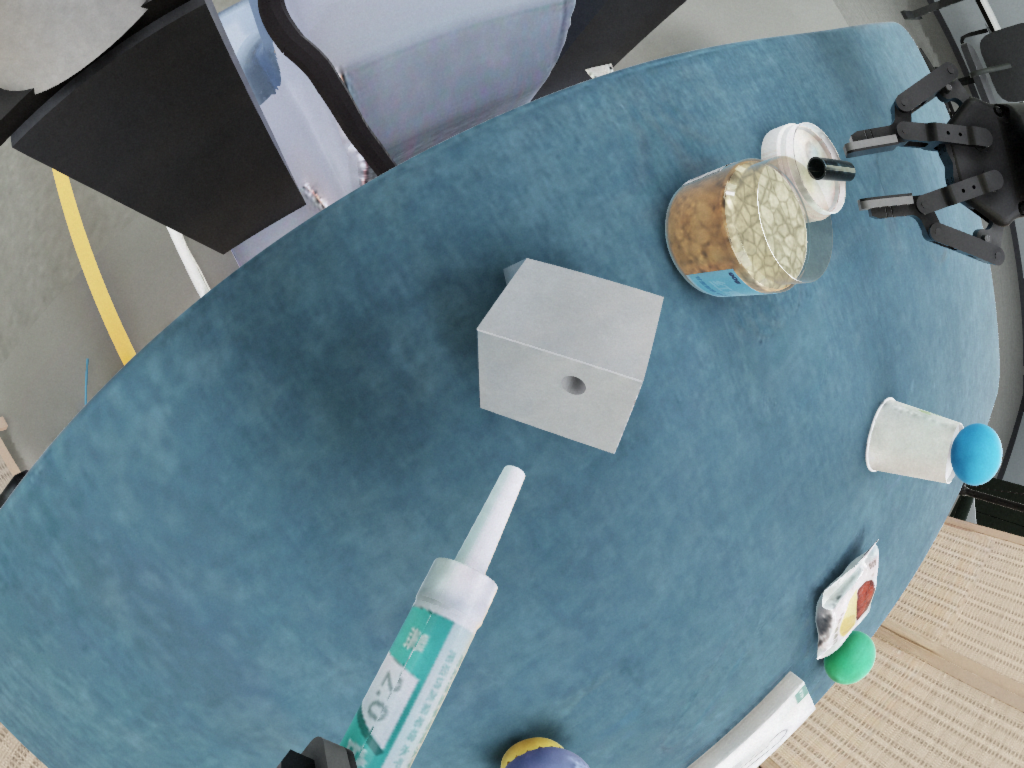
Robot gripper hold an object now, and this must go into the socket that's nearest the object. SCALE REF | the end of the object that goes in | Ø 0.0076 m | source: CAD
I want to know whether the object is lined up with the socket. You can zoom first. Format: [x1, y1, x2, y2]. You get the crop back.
[370, 330, 640, 600]
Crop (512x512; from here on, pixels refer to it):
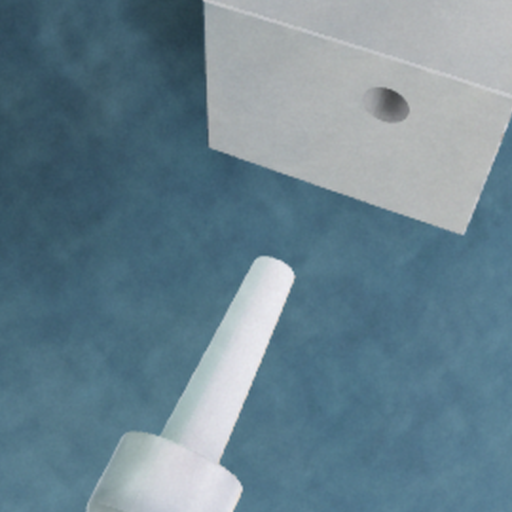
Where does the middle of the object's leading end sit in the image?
(274, 269)
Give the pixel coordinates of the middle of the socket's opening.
(385, 105)
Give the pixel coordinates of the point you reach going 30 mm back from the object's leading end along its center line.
(182, 462)
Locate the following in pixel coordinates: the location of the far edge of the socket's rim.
(379, 119)
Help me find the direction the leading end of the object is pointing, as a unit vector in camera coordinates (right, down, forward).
[0.37, -0.69, 0.62]
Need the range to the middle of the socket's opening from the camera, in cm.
14.2 cm
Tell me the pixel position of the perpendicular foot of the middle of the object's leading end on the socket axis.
(303, 297)
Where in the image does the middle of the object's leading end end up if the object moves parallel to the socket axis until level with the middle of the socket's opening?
(363, 77)
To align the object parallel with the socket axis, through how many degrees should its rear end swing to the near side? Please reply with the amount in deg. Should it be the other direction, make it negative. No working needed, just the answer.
-1
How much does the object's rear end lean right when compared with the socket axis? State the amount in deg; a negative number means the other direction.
0
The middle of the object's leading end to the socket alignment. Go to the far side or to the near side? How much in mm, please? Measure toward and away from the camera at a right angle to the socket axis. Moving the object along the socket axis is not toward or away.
far side, 4 mm
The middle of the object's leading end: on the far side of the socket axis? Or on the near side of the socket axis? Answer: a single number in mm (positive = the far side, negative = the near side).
-4
